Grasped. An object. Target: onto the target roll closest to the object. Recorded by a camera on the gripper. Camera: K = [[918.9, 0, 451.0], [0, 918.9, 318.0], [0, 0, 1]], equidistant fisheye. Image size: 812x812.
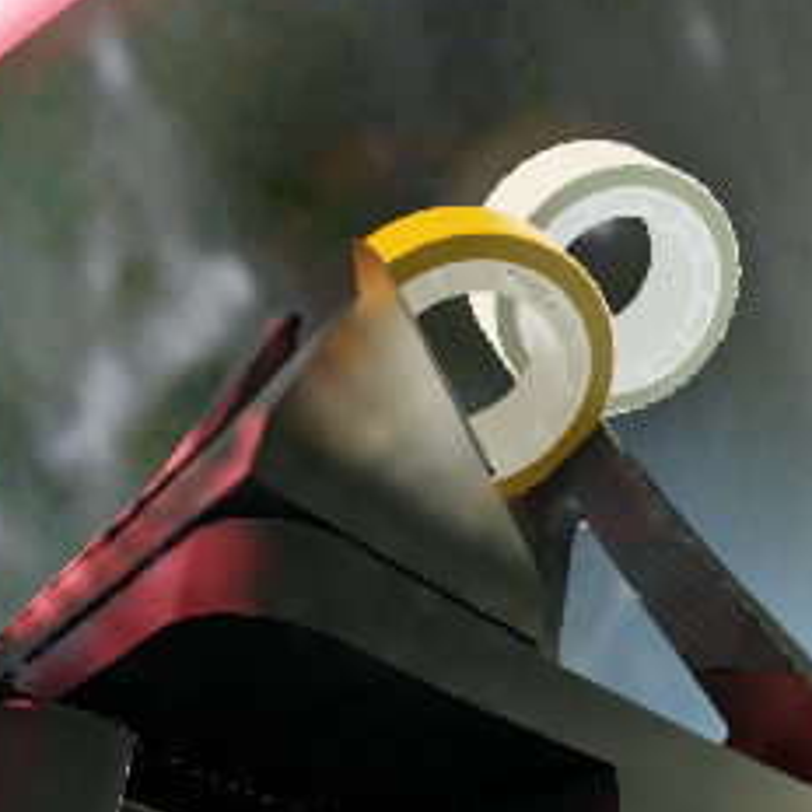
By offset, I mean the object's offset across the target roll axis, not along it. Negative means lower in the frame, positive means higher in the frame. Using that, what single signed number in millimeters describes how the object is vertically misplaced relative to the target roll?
-5 mm
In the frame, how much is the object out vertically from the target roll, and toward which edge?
5 mm, toward the bottom edge
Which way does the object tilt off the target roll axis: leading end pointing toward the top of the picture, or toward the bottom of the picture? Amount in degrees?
0°
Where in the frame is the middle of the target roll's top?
x=622, y=294
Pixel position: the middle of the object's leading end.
x=452, y=344
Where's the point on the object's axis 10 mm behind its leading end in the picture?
x=468, y=373
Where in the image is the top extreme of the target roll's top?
x=630, y=160
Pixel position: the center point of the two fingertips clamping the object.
x=458, y=357
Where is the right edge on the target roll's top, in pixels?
x=740, y=285
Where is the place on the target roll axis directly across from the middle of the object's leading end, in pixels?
x=625, y=297
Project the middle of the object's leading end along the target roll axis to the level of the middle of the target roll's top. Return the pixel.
x=450, y=342
